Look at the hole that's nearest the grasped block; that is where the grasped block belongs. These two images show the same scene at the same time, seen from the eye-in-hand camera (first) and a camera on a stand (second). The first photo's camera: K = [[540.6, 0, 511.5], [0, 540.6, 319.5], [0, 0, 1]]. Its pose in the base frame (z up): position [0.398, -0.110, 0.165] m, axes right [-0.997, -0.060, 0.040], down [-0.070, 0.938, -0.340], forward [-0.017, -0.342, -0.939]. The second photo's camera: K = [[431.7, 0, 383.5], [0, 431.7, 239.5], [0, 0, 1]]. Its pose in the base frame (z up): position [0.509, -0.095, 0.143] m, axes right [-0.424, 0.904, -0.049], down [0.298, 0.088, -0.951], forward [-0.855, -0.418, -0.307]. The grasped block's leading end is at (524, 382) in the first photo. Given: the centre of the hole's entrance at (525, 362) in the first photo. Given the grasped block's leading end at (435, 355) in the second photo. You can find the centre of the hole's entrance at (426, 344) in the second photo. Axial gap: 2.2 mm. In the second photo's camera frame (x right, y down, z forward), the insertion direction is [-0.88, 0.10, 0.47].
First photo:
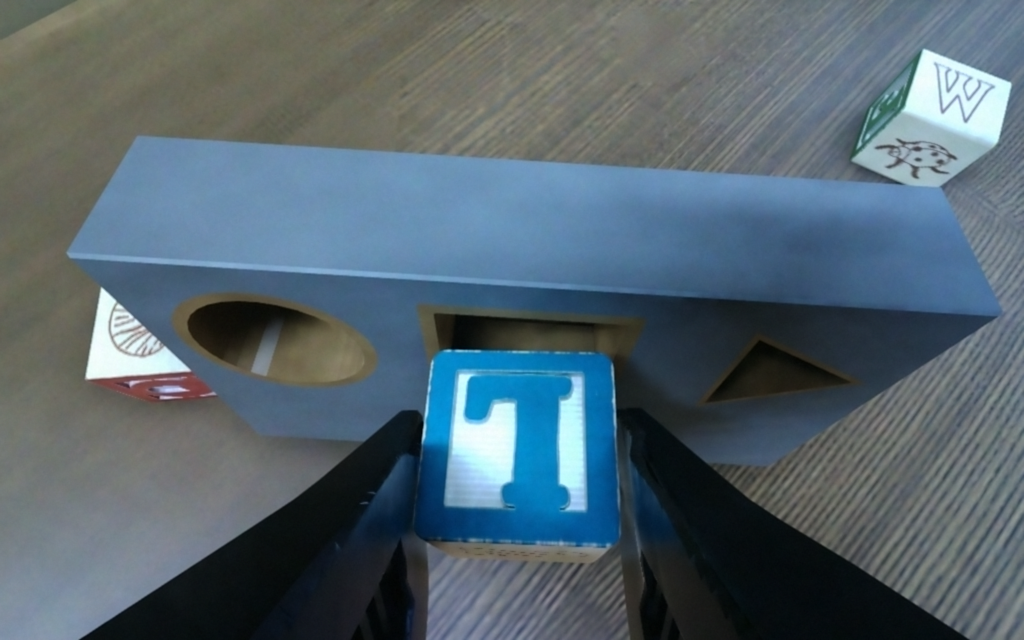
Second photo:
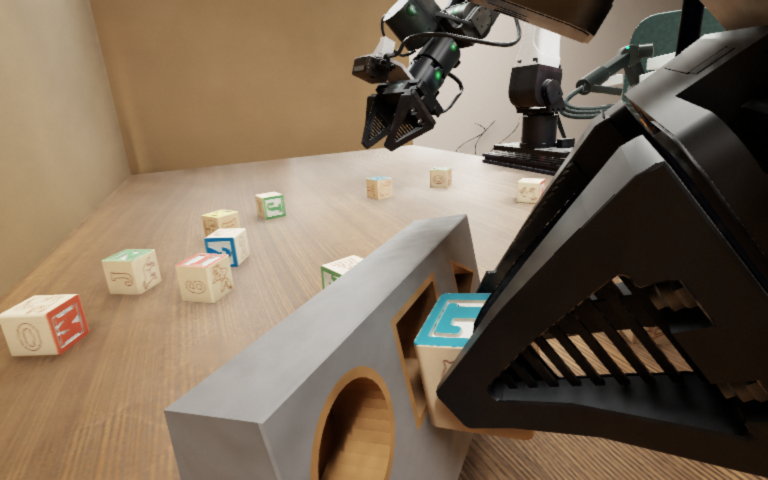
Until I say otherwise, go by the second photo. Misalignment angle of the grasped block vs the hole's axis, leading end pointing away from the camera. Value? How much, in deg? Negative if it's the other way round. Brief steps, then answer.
If it were straight, the grasped block would be seen about 68° from end-on
It's seen about 70° from end-on
Its rear end leans 70 - 68 = 2° further from the camera, so its leading end points nearer to the camera
Answer: -2
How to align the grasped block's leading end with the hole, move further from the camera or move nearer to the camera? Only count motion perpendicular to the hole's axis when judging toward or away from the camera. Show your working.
The second photo: leading end at (435, 355), hole at (426, 344)
The first photo: leading end at (524, 382), hole at (525, 362)
Let g be the gap along the axis, d the offset away from the second photo's camera, and s the offset downward in the second photo
s ≈ 3.5 mm
In the second photo it looks 2.9 mm out along the axis: 0.92 g + 0.39 d - 0.01 s = 2.9
In the first photo it looks -0.1 mm across the axis (right is positive): 0.83 d - 0.55 s = -0.1
Solving: g = 2.3 mm, d = 2.2 mm
Answer: nearer
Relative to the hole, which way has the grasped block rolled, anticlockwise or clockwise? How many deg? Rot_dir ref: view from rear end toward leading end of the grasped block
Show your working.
Across its leading end, its midline runs from (427, 316) to (443, 393)
Matched to the hole, that would run from (428, 314) to (442, 395)
So it's rolled about 5° anticlockwise
Answer: 5° anticlockwise
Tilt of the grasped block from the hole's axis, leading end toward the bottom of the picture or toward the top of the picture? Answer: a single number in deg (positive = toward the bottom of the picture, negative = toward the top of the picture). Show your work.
Leading end at (435, 355)
10 mm back along its center line: (465, 358)
If it were straight, that would be at (465, 356)
The difference has a component of 1.4 px toward the bottom of the picture
At about 3.31 px/mm, that's 1.4 / 3.31 = 0.4 mm
Its rear end leans asin(0.4 / 10) = 2° that way, so its leading end points toward the top of the picture
Answer: -2
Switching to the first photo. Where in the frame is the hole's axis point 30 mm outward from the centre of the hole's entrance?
(518, 530)
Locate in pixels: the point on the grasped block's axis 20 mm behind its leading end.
(520, 489)
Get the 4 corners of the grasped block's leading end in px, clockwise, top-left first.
(434, 348), (611, 351), (595, 409), (457, 406)
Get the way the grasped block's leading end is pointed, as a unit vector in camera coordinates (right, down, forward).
[0.04, -0.88, 0.47]
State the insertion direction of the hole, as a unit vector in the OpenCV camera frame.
[0.05, -0.85, 0.52]
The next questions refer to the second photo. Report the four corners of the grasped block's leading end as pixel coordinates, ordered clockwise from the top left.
(440, 292), (454, 365), (429, 426), (410, 344)
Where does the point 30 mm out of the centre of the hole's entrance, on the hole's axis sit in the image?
(521, 345)
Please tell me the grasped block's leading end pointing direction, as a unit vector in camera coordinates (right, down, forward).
[-0.89, 0.05, 0.44]
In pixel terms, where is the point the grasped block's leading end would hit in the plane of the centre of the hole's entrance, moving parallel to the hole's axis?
(429, 355)
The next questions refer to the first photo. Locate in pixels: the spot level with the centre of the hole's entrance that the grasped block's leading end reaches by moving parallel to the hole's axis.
(524, 372)
